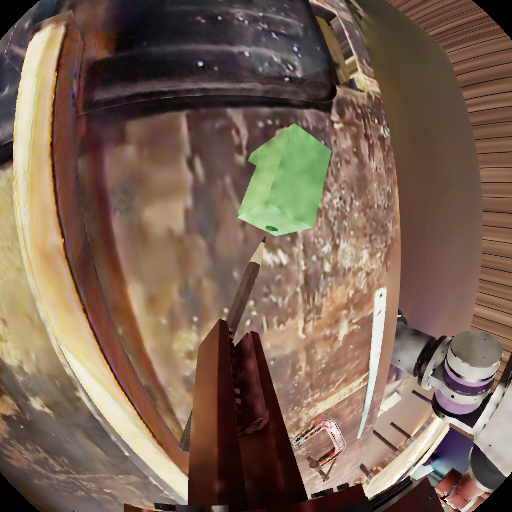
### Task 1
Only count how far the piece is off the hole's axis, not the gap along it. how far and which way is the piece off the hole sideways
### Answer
1.7 mm left

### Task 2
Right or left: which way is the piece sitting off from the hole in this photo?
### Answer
left

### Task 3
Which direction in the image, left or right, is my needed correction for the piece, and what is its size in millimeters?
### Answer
Right, 1.7 mm

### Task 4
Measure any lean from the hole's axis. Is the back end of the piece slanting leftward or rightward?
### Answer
It slants leftward.

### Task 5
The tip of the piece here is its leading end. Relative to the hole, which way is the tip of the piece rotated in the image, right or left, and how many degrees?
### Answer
Right, 2 degrees

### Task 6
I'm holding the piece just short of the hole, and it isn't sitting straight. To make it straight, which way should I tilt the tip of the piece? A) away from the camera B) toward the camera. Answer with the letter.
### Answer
B

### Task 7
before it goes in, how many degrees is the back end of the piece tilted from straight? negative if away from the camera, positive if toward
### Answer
+6°

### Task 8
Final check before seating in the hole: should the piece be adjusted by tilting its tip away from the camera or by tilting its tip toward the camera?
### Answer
It should be adjusted by tilting its tip 6° toward the camera.
